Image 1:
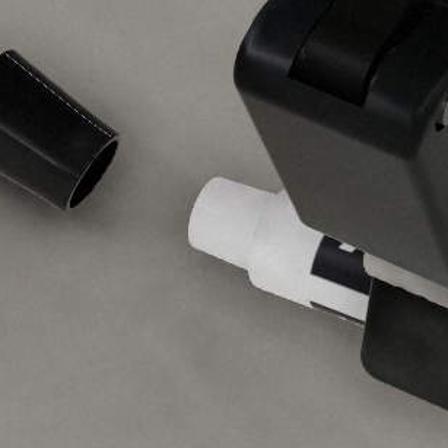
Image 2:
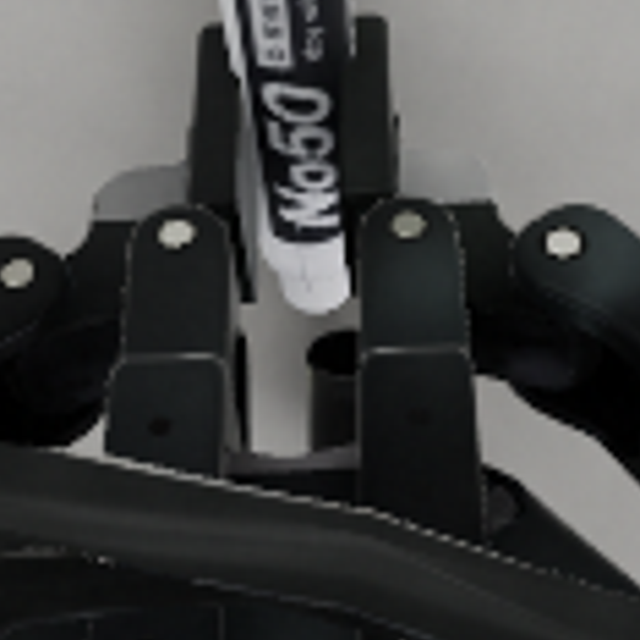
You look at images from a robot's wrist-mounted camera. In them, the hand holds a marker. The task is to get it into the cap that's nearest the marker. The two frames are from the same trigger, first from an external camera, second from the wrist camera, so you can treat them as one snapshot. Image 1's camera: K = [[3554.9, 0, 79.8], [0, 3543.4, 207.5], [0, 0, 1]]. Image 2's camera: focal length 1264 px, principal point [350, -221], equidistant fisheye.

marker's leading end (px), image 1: [207, 212]
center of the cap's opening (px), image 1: [93, 174]
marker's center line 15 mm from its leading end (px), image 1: [289, 242]
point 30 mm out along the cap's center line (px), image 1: [245, 278]
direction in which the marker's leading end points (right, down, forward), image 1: [-0.85, -0.32, 0.42]
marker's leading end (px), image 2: [317, 283]
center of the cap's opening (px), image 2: [348, 352]
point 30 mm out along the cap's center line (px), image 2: [336, 218]
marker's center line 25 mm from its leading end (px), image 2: [307, 195]
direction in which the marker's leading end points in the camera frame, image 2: [0.05, 0.84, 0.54]
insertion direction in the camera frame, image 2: [0.07, 0.97, 0.23]
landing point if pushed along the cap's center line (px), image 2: [325, 365]
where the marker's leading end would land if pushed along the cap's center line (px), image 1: [112, 147]
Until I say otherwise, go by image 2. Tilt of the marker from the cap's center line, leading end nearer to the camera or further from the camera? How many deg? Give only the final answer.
19° further
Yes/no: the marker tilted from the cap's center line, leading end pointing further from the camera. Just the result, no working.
yes
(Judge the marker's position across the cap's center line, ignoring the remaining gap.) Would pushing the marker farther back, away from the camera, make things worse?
No
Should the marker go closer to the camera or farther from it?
Farther
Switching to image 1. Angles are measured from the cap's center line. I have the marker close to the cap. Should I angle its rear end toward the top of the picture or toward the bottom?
Bottom
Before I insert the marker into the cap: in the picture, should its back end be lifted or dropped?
Dropped
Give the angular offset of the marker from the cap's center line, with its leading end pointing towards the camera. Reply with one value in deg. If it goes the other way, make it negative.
-15
